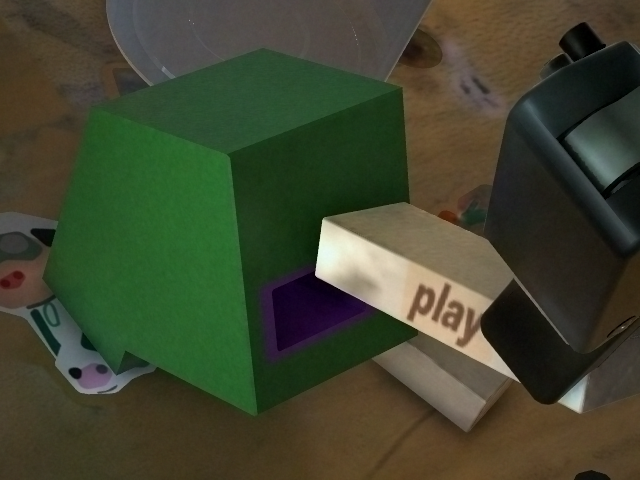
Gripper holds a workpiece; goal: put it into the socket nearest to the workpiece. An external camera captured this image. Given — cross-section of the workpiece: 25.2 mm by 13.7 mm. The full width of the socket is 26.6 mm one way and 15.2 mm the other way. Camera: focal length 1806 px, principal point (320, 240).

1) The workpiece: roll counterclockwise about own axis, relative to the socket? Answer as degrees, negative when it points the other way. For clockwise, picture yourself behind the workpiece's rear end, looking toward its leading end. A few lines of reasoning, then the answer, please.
Across its leading end, its midline runs from (355, 267) to (363, 208)
Matched to the socket, that would run from (359, 265) to (359, 209)
So it's rolled about 11° clockwise
=> -11

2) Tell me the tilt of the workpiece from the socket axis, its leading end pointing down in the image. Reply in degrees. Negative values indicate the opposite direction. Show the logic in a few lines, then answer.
Leading end at (359, 238)
50 mm back along its center line: (532, 322)
If it were straight, that would be at (530, 302)
The difference has a component of 17.7 px down in the image
At about 5.04 px/mm, that's 17.7 / 5.04 = 3.5 mm
Its rear end leans asin(3.5 / 50) = 4° that way, so its leading end points up in the image
=> -4

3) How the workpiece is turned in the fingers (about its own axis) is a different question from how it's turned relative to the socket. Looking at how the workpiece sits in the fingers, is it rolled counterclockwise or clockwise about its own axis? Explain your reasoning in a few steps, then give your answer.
Across its leading end, its midline runs from (355, 267) to (363, 208)
Square in the fingers, that would run from (360, 265) to (359, 209)
So it's rolled about 12° clockwise
=> clockwise

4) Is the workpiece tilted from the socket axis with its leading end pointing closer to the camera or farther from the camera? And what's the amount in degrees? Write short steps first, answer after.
Leading end at (359, 238)
50 mm back along its center line: (532, 322)
If it were straight, that would be at (530, 302)
The difference has a component of 9.9 px farther from the camera
At about 3.12 px/mm, that's 9.9 / 3.12 = 3.2 mm
Its rear end leans asin(3.2 / 50) = 4° that way, so its leading end points closer to the camera
=> closer, 4°

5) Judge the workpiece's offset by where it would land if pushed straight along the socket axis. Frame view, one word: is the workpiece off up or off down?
up

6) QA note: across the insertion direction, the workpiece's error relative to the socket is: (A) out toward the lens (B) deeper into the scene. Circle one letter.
A

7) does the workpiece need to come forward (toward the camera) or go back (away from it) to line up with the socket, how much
back, 4.9 mm
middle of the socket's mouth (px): (320, 300)
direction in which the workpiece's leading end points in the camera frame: [-0.67, -0.34, 0.66]
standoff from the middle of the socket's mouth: 8.8 mm
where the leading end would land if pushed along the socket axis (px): (332, 227)
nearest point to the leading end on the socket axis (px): (346, 311)
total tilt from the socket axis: 5°
